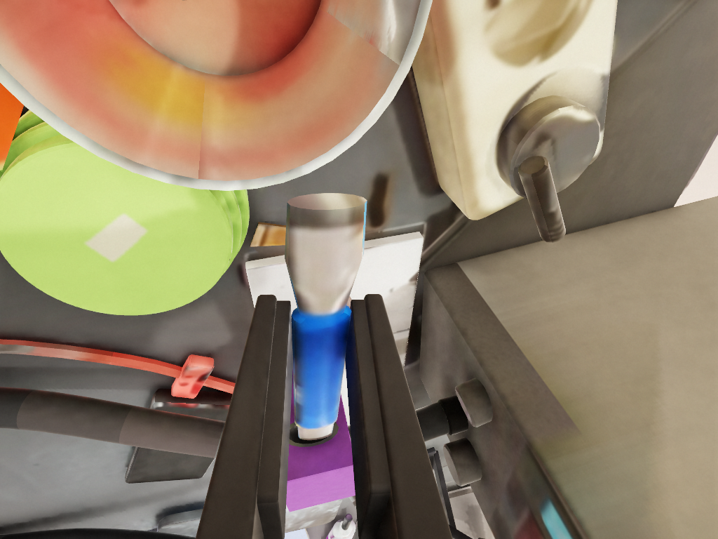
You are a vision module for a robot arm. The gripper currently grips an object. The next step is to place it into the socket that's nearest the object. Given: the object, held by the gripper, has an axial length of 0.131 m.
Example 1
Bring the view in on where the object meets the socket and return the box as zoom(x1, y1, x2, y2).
zoom(230, 320, 400, 490)
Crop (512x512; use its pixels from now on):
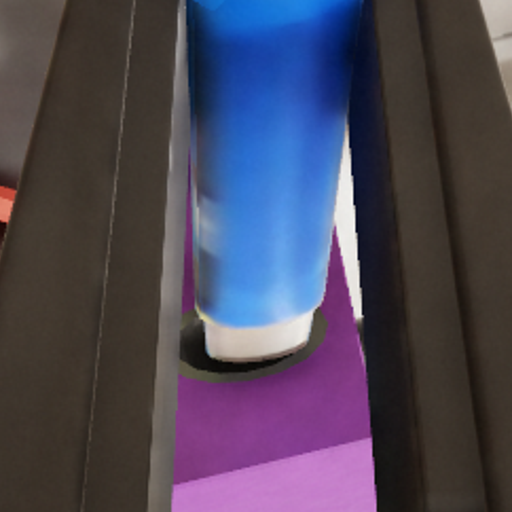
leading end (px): [257, 345]
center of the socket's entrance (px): [243, 336]
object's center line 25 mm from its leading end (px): [261, 289]
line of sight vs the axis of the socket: 28°
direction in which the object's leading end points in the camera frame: [-0.10, 0.60, 0.79]
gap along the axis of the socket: 2.3 mm
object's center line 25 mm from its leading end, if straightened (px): [236, 249]
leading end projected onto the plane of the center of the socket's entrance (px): [259, 353]

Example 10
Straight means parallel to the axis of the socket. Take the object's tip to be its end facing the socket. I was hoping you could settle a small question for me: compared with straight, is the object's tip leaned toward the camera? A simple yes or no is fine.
No

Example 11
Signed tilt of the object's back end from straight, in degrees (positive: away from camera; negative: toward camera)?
-13°

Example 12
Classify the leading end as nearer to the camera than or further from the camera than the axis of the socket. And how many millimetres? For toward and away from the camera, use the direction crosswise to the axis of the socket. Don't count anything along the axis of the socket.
nearer, 3.1 mm

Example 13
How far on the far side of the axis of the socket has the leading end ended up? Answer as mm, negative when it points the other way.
-3.1
